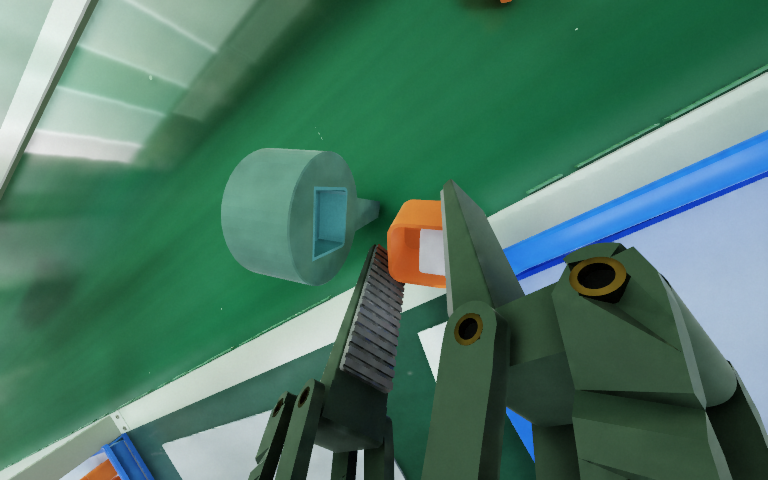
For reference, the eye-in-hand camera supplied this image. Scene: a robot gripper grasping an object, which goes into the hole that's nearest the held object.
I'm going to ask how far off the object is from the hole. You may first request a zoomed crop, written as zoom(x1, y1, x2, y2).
zoom(300, 70, 530, 300)
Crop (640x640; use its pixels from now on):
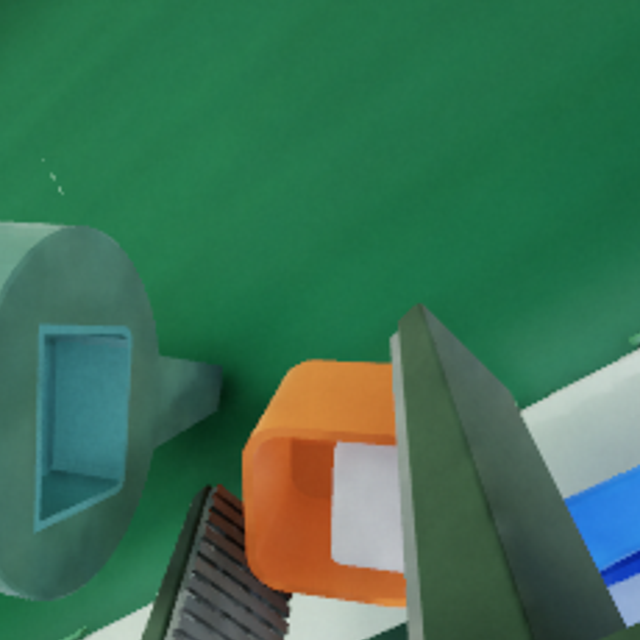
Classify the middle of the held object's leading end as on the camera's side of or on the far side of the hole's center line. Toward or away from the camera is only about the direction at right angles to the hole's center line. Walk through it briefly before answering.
Leading end at (266, 465), hole at (88, 420)
Gap along the axis ≈ 36.7 mm
Pushed straight in, it lands at (93, 439)
Its miss has a component of 7.8 px away from the camera
Scale that way ≈ 2.36 px/mm
Offset = 7.8 / 2.36 = 3.3 mm
Final answer: Far side
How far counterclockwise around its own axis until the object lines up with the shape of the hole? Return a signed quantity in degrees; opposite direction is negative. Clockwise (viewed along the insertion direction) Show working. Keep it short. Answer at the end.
Across its leading end, its midline runs from (264, 399) to (268, 525)
Matched to the hole, that would run from (270, 393) to (262, 535)
So it's rolled about 18° counterclockwise
Final answer: -18
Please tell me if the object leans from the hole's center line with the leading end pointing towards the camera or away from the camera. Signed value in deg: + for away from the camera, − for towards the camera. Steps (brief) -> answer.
If it were straight, the object would be seen about 77° from end-on
It's seen about 77° from end-on
Its back end leans 77 - 77 = 0°
Final answer: 0
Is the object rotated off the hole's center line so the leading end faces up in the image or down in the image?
Down
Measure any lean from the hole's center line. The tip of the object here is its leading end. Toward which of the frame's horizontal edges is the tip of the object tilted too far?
Toward the bottom edge
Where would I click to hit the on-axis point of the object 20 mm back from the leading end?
(372, 476)
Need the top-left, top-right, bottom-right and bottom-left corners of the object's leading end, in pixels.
(283, 367), (285, 485), (247, 574), (240, 438)
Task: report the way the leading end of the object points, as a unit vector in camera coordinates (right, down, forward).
[-0.96, -0.10, 0.27]
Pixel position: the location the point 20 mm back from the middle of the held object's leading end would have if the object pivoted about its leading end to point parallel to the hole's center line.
(372, 481)
